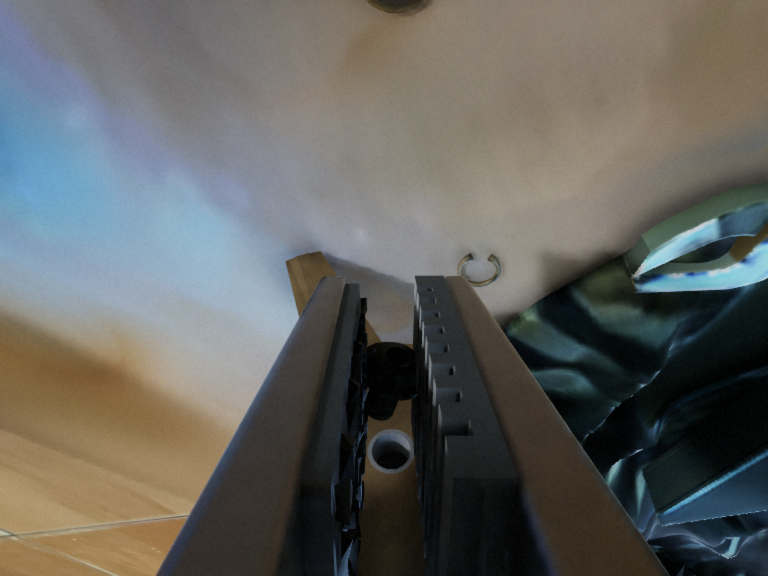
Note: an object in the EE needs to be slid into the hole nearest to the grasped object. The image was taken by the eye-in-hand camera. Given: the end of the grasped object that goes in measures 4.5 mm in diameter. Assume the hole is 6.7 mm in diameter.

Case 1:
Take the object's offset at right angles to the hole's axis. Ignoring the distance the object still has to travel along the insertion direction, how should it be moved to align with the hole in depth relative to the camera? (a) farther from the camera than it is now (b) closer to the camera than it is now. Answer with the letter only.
a
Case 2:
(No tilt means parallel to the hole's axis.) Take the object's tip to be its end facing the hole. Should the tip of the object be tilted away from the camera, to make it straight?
Yes
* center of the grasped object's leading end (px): [378, 409]
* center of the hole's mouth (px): [391, 450]
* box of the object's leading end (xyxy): [363, 397, 393, 422]
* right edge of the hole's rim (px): [410, 448]
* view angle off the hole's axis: 28°
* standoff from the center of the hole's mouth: 16 mm
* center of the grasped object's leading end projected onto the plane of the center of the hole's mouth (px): [384, 460]
